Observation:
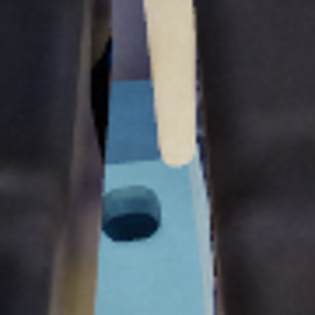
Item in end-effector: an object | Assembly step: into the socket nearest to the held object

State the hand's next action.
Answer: Shift the object 0.006 m to the left and 0.002 m further from the camera. Then push it straight in.
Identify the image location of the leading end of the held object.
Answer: (177, 155)
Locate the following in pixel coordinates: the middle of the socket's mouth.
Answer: (130, 213)
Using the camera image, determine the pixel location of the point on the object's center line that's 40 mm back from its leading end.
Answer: (170, 33)
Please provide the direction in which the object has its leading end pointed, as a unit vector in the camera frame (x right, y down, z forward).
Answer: [-0.03, 0.49, 0.87]
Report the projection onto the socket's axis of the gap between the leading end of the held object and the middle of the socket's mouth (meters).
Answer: 0.032 m
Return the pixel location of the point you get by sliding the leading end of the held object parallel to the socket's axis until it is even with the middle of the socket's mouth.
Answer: (177, 226)
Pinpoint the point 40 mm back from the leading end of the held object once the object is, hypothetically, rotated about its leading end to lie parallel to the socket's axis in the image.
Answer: (179, 41)
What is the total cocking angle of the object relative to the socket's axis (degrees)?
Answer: 2°
